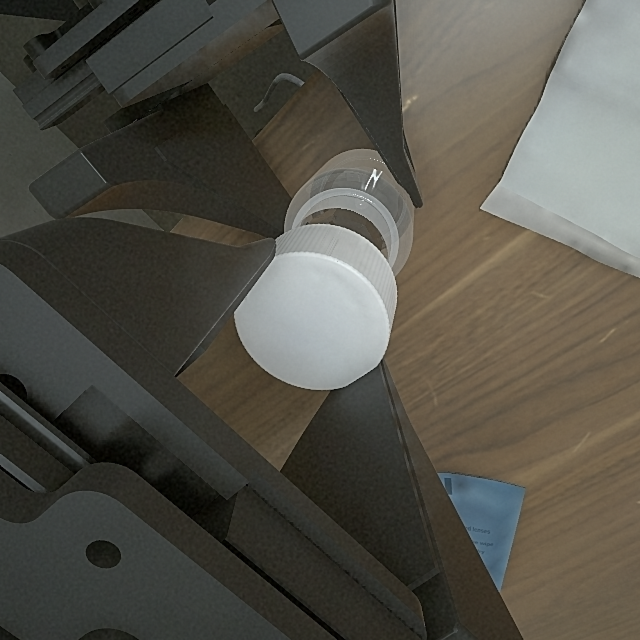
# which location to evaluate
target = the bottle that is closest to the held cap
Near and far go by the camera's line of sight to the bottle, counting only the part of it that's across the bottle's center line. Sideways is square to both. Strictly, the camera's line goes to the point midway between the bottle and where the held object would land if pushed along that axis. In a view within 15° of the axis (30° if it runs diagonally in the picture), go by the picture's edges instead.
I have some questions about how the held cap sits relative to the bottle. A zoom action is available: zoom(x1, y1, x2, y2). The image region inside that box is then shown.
zoom(210, 140, 440, 370)
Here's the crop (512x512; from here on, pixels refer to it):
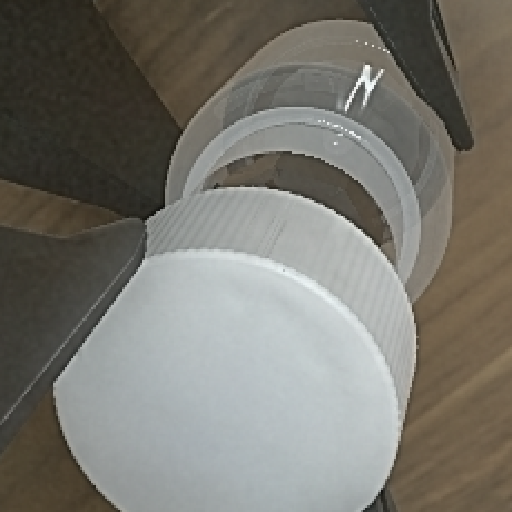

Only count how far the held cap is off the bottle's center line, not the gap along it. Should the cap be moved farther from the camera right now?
Yes

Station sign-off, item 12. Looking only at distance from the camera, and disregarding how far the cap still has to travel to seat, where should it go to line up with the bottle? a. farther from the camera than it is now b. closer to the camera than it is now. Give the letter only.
a

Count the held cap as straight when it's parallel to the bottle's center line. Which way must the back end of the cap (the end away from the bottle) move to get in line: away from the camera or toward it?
Toward it

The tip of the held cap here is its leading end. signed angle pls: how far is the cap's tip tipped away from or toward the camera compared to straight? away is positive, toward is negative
-5°

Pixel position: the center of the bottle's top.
[284, 260]

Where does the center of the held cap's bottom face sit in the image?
[256, 338]

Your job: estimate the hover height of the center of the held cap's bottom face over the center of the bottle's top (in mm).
32 mm

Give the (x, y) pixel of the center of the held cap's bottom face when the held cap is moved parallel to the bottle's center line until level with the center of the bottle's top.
[293, 250]

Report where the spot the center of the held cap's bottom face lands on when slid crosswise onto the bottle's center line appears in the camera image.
[246, 349]

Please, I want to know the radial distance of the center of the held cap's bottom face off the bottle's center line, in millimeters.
2 mm
